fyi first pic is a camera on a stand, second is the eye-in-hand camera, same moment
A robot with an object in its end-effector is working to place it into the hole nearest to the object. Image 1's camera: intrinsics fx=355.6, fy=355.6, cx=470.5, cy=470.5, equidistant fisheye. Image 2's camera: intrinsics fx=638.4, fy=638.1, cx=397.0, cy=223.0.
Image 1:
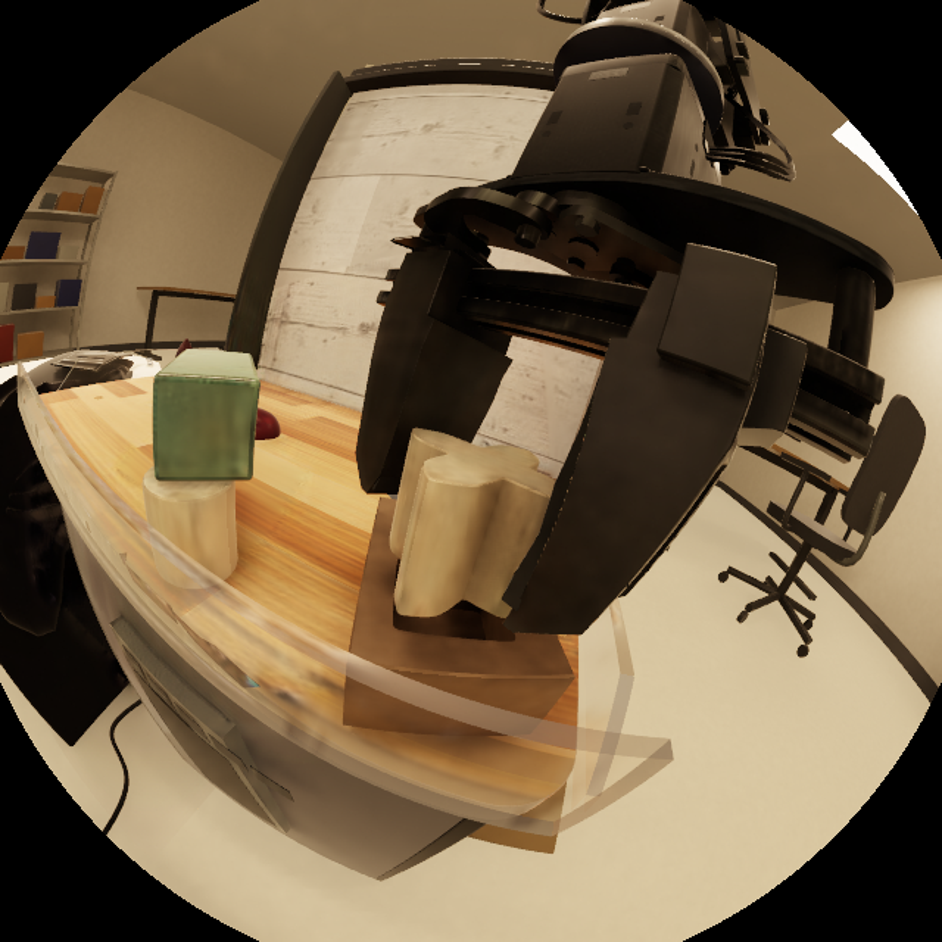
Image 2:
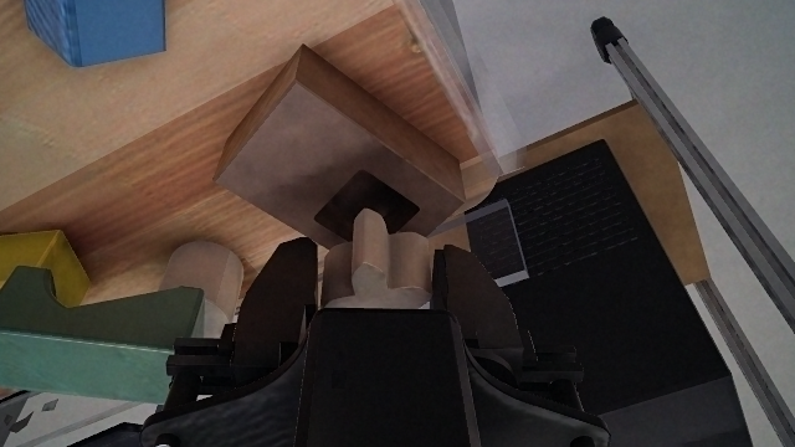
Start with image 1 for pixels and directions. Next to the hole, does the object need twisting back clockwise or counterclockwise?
clockwise
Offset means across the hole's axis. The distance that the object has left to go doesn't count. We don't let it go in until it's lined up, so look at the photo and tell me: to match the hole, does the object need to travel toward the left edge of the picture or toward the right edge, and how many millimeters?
Toward the right edge, 0.7 mm
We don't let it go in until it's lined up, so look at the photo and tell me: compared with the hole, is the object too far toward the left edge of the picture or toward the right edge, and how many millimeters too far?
Toward the left edge, 0.7 mm
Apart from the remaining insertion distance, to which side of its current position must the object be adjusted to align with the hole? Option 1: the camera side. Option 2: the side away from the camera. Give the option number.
2
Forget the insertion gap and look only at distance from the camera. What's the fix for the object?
Move it away from the camera.
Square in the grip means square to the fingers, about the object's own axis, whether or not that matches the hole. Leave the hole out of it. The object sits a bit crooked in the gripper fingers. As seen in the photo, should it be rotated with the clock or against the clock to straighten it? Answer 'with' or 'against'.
against
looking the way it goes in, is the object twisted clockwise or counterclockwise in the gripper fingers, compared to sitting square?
clockwise
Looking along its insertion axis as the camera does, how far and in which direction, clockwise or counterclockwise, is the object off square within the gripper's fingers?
It's 30.6° clockwise off square in the fingers.
